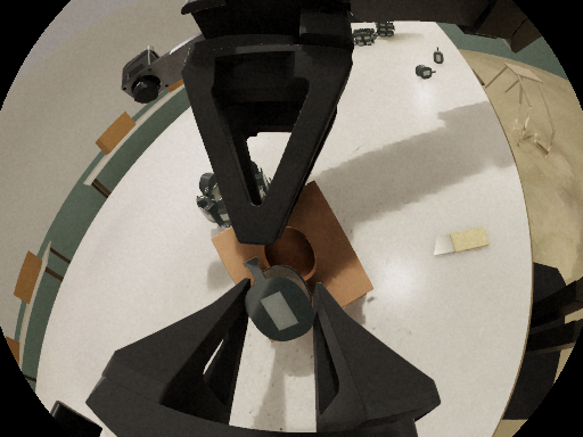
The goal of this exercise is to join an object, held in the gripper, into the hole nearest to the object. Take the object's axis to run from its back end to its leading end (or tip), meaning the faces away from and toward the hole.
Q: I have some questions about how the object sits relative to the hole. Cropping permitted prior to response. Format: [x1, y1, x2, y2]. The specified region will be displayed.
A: [170, 200, 380, 410]
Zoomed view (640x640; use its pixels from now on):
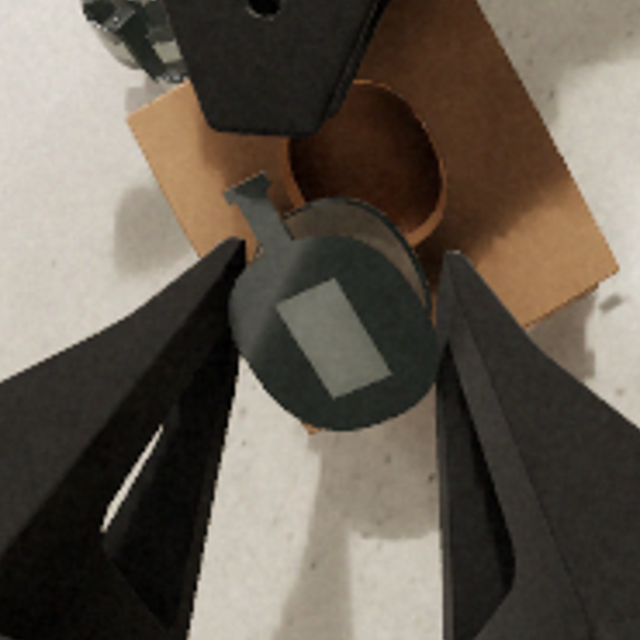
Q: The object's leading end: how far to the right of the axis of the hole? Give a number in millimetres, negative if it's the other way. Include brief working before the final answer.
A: Leading end at [343, 287], hole at [362, 173]
Gap along the axis ≈ 9.9 mm
Pushed straight in, it lands at [346, 272]
Its miss has a component of 16.4 px to the left
Scale that way ≈ 5.29 px/mm
Offset = 16.4 / 5.29 = 3.1 mm
=> -3.1
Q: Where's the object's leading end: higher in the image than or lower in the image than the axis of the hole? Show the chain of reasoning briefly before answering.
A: Leading end at [343, 287], hole at [362, 173]
Gap along the axis ≈ 9.9 mm
Pushed straight in, it lands at [346, 272]
Its miss has a component of 100.0 px toward the bottom of the picture
Scale that way ≈ 5.17 px/mm
Offset = 100.0 / 5.17 = 19.3 mm
=> Lower
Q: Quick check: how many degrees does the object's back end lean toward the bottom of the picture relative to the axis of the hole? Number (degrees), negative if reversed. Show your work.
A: Leading end at [343, 287]
20 mm back along its center line: [334, 340]
If it were straight, that would be at [334, 325]
The difference has a component of 15.4 px toward the bottom of the picture
At about 6.23 px/mm, that's 15.4 / 6.23 = 2.5 mm
Its back end leans asin(2.5 / 20) = 7° that way, so its leading end points toward the top of the picture
=> 7
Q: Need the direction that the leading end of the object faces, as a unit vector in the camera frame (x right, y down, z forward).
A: [0.03, -0.06, 1.00]
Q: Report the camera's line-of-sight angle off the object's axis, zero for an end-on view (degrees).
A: 24 degrees
